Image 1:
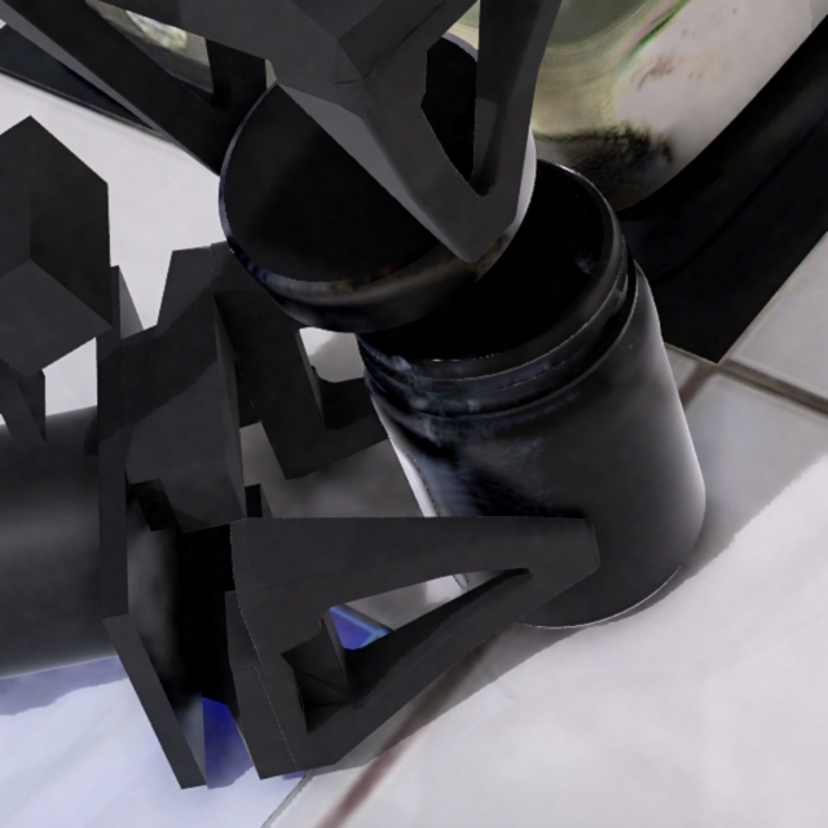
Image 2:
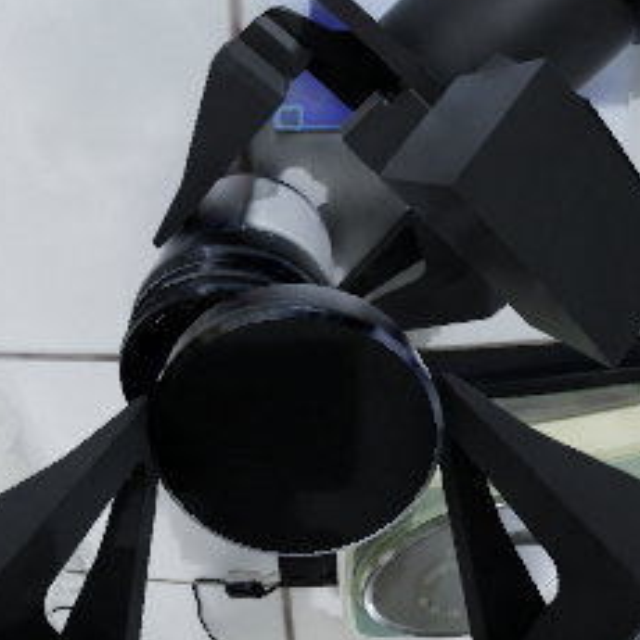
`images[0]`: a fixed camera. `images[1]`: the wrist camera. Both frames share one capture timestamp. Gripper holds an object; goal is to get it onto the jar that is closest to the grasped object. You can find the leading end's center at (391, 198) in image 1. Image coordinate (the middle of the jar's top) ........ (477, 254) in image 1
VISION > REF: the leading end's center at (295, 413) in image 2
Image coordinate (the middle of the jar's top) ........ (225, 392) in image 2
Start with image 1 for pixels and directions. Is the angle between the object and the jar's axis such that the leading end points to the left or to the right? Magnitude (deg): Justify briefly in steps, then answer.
Leading end at (391, 198)
10 mm back along its center line: (370, 171)
If it were straight, that would be at (377, 163)
The difference has a component of 9.0 px to the left
At about 4.92 px/mm, that's 9.0 / 4.92 = 1.8 mm
Its rear end leans asin(1.8 / 10) = 10° that way, so its leading end points to the right
Final answer: Right, 10 deg
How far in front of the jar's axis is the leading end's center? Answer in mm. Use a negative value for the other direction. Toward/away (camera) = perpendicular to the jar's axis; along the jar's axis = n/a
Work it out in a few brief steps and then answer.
Image 1: leading end at (391, 198), jar at (477, 254)
Image 2: leading end at (295, 413), jar at (225, 392)
Let g be the gap along the axis, d the offset away from image 1's camera, and s the offset to the right in image 1
s ≈ -12.4 mm
In image 1 it looks 17.0 mm out along the axis: 0.72 g + 0.69 d + 0.01 s = 17.0
In image 2 it looks 17.2 mm across the axis (right is positive): 0.93 d - 0.38 s = 17.2
Solving: g = 10.9 mm, d = 13.4 mm
Final answer: -13.4
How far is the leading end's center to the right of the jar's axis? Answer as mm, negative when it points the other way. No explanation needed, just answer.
-12.4
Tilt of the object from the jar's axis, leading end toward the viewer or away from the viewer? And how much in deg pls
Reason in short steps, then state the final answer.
Leading end at (391, 198)
10 mm back along its center line: (370, 171)
If it were straight, that would be at (377, 163)
The difference has a component of 3.7 px toward the viewer
At about 3.24 px/mm, that's 3.7 / 3.24 = 1.1 mm
Its rear end leans asin(1.1 / 10) = 6° that way, so its leading end points away from the viewer
Final answer: Away, 6 deg
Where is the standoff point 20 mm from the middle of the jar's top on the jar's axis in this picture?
(452, 185)
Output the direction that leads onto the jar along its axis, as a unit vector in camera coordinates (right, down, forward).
[0.27, 0.63, 0.73]
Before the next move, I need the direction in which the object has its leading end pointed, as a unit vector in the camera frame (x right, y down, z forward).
[0.41, 0.47, 0.78]
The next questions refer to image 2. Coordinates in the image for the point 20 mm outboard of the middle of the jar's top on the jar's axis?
(216, 447)
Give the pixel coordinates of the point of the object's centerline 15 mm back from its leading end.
(295, 447)
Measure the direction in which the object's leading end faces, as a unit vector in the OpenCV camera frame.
[0.00, -0.24, 0.97]
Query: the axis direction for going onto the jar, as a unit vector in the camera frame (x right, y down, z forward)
[0.00, -0.44, 0.90]
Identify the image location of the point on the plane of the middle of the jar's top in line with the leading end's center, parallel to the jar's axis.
(295, 385)
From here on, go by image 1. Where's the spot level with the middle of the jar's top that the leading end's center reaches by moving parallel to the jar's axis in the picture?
(405, 233)
